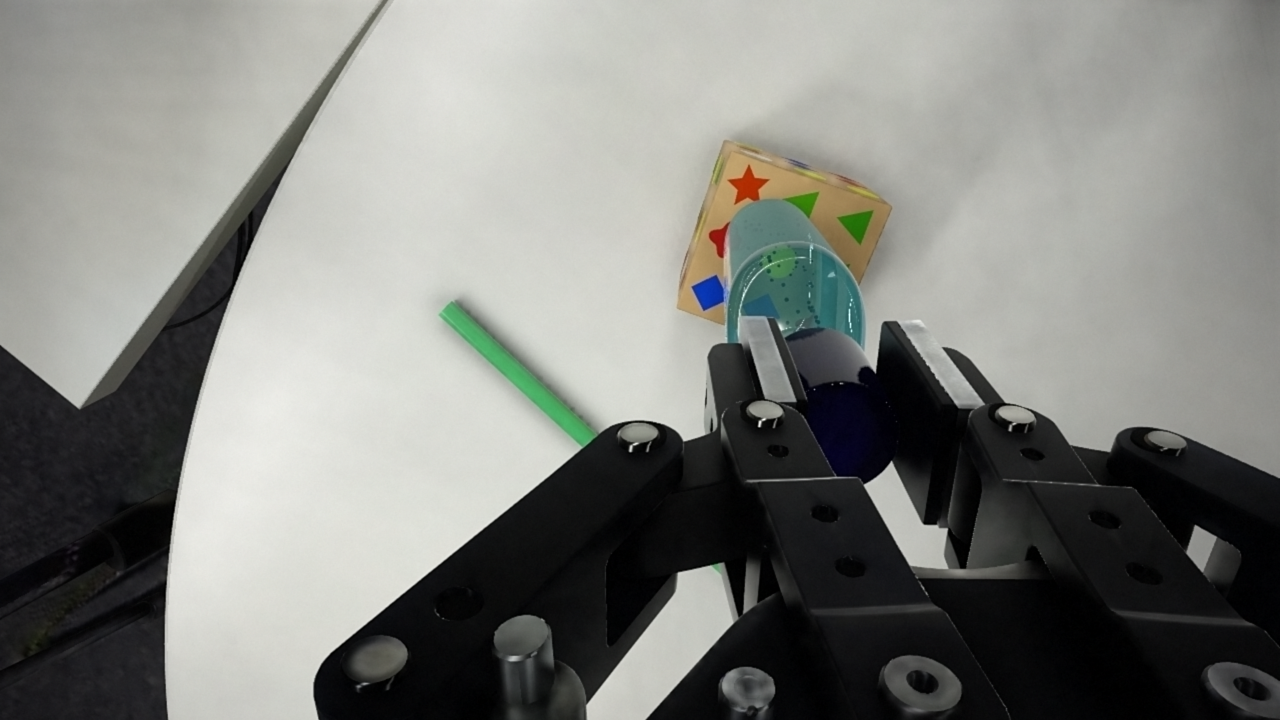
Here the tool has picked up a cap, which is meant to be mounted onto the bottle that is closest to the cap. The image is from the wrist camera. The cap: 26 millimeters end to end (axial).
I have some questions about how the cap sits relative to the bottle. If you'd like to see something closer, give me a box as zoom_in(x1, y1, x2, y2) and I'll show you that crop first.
zoom_in(640, 240, 880, 480)
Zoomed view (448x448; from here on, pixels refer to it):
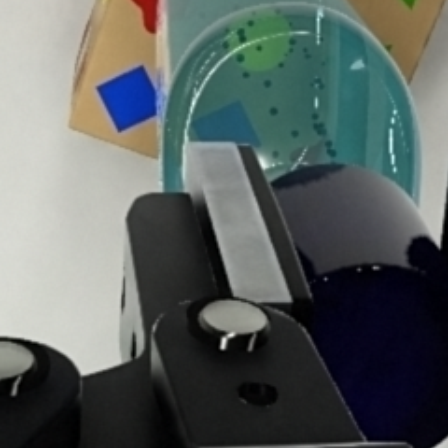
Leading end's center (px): (325, 254)
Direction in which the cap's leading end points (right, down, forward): [0.04, -0.42, 0.91]
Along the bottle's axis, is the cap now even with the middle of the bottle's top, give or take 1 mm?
No
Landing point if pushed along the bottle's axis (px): (316, 227)
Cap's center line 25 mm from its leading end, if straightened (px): (353, 341)
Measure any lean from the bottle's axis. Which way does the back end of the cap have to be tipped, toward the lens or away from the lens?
Toward the lens
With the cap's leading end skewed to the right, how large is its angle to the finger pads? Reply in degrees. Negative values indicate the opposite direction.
2
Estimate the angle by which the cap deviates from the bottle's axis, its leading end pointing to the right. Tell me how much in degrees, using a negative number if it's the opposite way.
-1
